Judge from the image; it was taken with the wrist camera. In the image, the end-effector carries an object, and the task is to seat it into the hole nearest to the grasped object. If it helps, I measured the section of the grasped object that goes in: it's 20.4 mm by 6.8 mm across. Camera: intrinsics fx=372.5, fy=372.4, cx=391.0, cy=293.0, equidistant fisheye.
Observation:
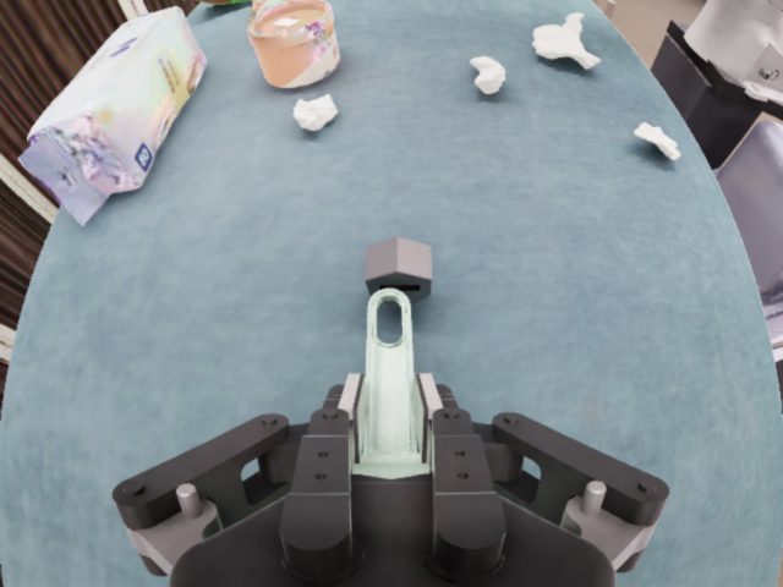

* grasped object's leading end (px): (389, 290)
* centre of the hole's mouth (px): (399, 288)
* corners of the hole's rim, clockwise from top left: (377, 285), (419, 284), (419, 290), (379, 291)
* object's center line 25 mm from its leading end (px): (389, 337)
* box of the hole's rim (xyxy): [377, 284, 419, 291]
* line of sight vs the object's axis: 61 degrees
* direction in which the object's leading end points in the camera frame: [-0.01, -0.88, 0.48]
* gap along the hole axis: 0.39 cm
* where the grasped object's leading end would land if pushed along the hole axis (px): (389, 283)
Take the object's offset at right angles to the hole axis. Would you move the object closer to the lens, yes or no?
No
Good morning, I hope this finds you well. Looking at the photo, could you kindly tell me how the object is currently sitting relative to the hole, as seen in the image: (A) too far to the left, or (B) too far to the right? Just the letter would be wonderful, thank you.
A
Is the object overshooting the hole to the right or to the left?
left
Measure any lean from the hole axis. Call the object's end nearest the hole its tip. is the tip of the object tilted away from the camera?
yes
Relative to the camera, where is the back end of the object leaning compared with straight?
Toward the camera
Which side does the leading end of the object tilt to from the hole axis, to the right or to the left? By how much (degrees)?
1 degree left
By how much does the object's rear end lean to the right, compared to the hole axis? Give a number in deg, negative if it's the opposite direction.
1
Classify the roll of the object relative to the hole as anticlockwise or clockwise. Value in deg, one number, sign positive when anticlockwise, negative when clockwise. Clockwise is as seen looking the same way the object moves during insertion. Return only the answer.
-4
